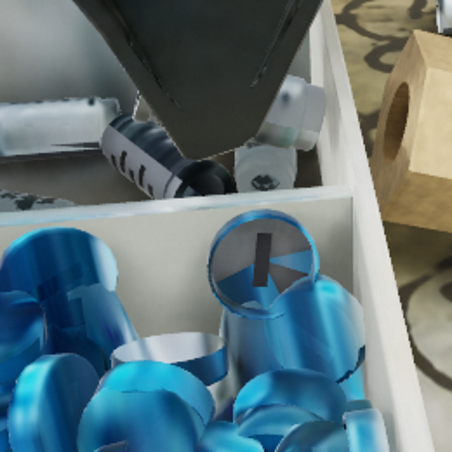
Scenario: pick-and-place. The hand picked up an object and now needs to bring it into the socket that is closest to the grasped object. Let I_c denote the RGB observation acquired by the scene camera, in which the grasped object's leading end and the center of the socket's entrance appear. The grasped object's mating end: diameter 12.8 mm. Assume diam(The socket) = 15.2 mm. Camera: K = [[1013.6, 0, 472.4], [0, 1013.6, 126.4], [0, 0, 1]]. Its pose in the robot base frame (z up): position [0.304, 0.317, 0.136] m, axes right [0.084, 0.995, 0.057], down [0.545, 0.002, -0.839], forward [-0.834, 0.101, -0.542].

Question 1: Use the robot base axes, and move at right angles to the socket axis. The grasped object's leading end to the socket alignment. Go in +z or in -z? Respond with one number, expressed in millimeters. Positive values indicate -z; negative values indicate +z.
-4.0

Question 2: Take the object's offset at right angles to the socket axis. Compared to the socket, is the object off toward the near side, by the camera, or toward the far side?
Toward the far side, 4.4 mm.

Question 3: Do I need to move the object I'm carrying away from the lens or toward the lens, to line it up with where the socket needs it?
I need to move it toward the lens.

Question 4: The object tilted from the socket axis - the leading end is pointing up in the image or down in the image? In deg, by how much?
down, 2.0 degrees

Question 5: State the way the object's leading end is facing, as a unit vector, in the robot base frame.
[-0.09, 0.94, -0.33]

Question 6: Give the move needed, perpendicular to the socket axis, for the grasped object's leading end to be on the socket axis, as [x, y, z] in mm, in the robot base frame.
[2.6, 1.3, 4.0]

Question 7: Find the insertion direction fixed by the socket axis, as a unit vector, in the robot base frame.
[-0.07, 0.96, -0.28]

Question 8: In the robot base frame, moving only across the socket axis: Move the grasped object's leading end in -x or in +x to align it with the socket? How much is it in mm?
+x, 2.6 mm

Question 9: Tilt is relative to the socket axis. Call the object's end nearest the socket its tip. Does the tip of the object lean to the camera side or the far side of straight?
It leans to the far side, by 2.8°.

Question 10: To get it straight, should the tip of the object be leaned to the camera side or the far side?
Lean it 2.8° to the camera side.
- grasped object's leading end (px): x=317, y=119
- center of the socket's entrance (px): x=396, y=123
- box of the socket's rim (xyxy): [383, 81, 409, 165]
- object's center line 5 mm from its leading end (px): x=289, y=112
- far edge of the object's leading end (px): x=310, y=117
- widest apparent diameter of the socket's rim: 86 px
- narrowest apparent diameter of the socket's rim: 20 px
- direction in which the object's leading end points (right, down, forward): [0.91, 0.23, 0.35]
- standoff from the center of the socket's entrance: 13.1 mm
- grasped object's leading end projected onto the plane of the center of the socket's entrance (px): x=388, y=133
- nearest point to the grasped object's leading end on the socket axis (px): x=323, y=108
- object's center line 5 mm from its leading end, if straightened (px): x=289, y=113
